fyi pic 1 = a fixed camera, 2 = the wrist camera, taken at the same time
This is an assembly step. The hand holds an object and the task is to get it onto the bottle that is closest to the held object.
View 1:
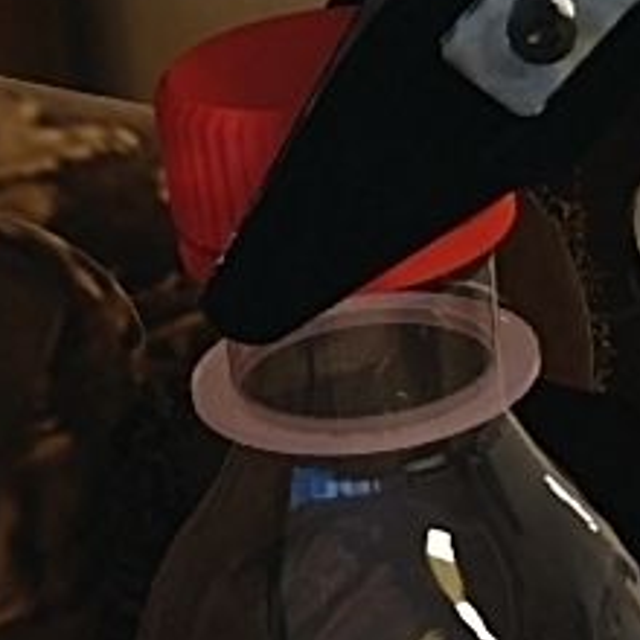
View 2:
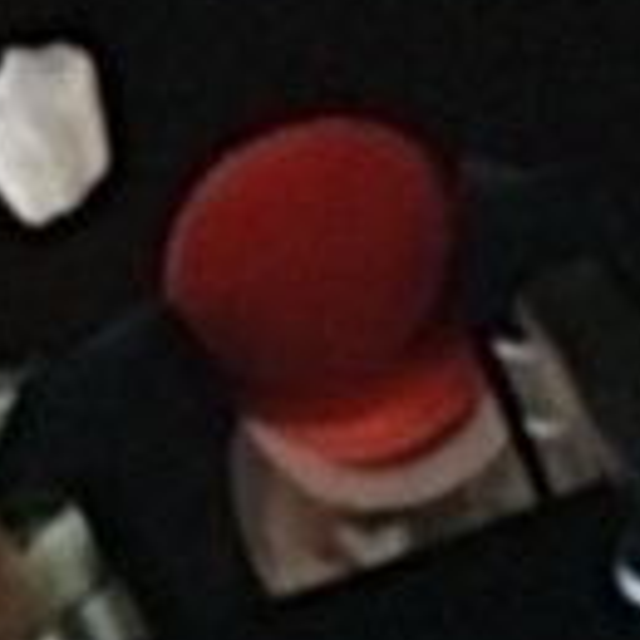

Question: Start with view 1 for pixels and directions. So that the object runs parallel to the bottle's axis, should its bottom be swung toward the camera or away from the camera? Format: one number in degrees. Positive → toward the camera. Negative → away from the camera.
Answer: 0.4
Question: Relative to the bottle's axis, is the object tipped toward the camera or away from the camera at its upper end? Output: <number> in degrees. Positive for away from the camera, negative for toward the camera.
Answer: -0.4
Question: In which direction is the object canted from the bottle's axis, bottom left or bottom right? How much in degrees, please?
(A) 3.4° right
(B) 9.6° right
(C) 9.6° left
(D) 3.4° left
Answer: A
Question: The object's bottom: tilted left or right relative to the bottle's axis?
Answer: Right
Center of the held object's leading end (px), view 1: (351, 229)
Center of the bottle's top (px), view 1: (367, 359)
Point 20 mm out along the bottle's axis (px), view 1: (347, 164)
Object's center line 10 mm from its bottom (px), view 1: (334, 131)
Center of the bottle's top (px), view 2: (381, 360)
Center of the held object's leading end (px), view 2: (356, 318)
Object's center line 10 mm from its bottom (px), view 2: (331, 281)
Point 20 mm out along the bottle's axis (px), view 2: (338, 301)
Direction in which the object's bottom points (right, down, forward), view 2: [0.29, 0.53, 0.80]
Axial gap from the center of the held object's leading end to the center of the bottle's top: 13.3 mm
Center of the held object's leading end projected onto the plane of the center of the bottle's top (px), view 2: (383, 355)
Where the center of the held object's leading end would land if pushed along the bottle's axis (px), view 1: (364, 357)
